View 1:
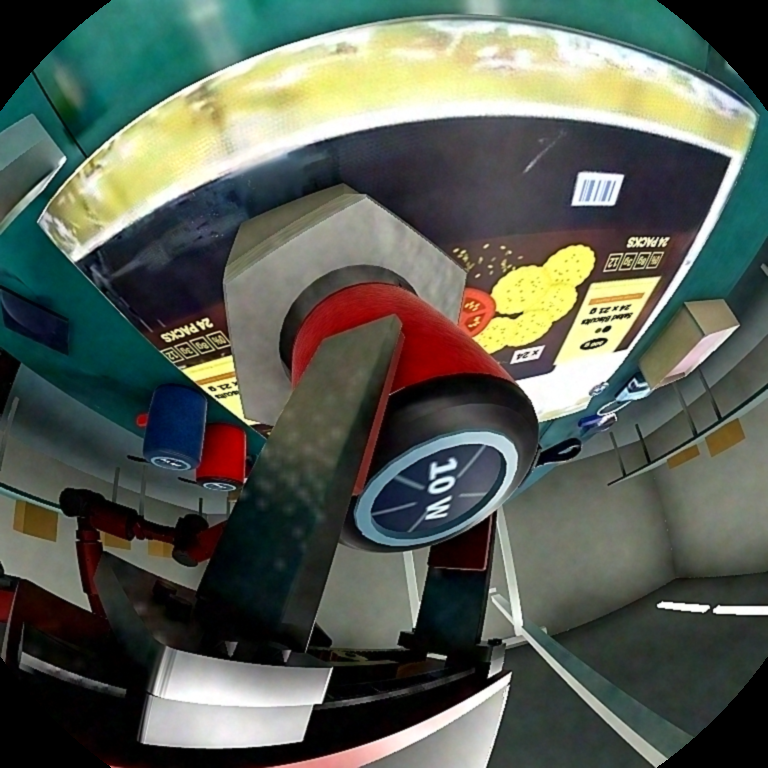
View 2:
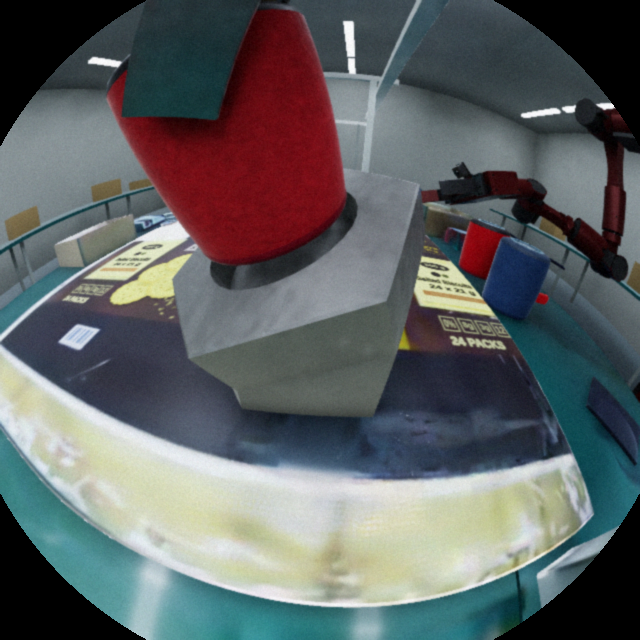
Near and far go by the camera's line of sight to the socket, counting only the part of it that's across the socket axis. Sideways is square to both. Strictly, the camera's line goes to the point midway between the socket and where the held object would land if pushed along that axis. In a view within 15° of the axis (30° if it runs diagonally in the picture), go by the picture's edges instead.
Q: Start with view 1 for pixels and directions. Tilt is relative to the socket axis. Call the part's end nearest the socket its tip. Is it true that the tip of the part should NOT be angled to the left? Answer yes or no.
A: no
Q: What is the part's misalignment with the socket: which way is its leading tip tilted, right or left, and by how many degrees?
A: Right, 6.1 degrees
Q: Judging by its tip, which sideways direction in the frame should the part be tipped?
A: Left
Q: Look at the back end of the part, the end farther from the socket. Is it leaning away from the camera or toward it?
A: Toward it
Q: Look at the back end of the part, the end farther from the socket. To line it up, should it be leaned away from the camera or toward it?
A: Away
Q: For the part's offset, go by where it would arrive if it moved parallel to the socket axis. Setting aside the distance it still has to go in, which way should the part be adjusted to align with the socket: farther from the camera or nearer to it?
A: Nearer
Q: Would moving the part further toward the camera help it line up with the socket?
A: Yes
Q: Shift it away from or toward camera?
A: Toward
